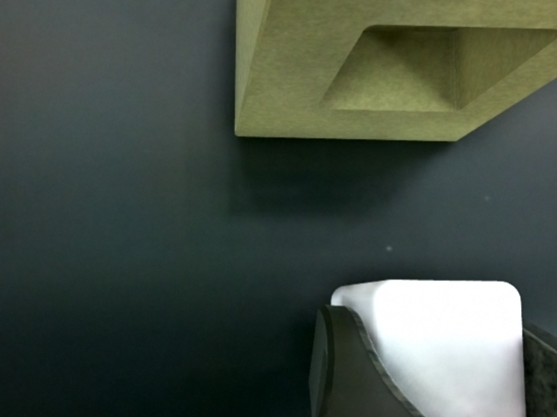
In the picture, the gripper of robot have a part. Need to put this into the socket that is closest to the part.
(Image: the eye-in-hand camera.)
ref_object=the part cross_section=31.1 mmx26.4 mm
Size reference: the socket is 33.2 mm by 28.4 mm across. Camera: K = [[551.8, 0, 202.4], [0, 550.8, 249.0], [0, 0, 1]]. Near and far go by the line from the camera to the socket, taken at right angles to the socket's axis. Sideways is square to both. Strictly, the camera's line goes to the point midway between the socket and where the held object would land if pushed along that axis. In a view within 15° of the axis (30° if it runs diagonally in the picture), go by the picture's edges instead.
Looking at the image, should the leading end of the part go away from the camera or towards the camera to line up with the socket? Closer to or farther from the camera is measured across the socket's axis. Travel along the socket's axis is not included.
towards
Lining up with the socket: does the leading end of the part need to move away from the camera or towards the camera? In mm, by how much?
23 mm towards
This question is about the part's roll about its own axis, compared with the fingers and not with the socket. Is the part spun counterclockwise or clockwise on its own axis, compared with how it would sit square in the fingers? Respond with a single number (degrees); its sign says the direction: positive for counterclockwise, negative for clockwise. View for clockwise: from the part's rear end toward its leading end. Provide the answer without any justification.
-1
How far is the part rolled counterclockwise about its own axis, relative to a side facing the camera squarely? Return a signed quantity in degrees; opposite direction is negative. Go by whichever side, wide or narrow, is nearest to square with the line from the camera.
-22
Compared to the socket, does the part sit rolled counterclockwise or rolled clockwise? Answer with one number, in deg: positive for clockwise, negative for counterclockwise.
1
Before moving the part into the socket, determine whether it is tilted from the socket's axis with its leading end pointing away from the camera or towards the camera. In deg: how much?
0°
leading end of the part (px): [413, 284]
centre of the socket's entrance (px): [420, 75]
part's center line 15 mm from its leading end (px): [415, 358]
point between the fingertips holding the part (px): [407, 345]
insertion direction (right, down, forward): [0.02, -0.99, 0.10]
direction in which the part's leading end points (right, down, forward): [0.01, -0.99, 0.10]
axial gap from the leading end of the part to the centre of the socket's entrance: 34 mm
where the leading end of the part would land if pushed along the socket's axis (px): [410, 120]
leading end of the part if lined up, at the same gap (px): [424, 277]
